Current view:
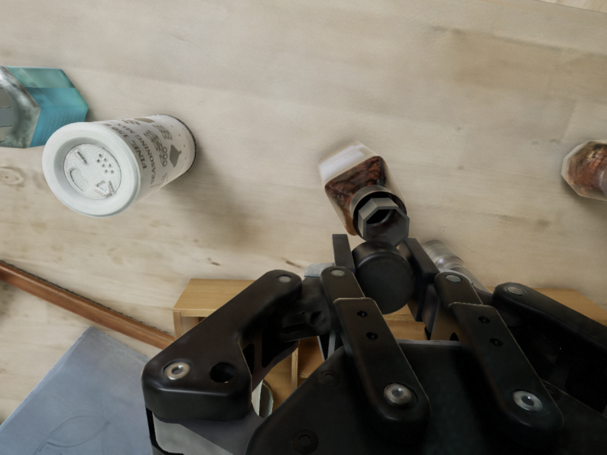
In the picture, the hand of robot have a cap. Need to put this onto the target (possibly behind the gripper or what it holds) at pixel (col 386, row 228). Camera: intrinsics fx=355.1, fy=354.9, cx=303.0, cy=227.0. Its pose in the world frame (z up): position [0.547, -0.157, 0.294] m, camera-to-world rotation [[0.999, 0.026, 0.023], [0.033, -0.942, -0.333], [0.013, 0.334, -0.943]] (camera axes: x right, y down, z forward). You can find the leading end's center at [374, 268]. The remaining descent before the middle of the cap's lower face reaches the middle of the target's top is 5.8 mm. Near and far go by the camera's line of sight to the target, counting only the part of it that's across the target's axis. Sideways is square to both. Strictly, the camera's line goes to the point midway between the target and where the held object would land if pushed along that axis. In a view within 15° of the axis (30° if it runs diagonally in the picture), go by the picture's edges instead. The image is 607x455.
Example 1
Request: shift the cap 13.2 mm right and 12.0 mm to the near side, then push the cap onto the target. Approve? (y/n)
No. Tilt the cap's back end 5° to the far side, pivoting on its leading end. Then make that move, and push it straight on.
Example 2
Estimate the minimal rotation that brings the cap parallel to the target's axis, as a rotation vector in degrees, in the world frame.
[5, 1, 0]
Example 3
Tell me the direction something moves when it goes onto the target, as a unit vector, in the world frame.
[0.00, 0.00, -1.00]
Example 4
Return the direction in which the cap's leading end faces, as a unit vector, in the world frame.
[0.03, -0.08, -1.00]
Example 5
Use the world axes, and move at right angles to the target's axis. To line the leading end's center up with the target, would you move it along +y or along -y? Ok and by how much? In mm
+y, 17.2 mm
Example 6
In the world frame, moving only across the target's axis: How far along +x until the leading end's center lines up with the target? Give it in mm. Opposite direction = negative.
4.7
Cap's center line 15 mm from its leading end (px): [381, 281]
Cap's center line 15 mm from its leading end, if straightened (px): [382, 284]
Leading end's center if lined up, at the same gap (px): [389, 232]
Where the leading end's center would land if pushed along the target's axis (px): [372, 262]
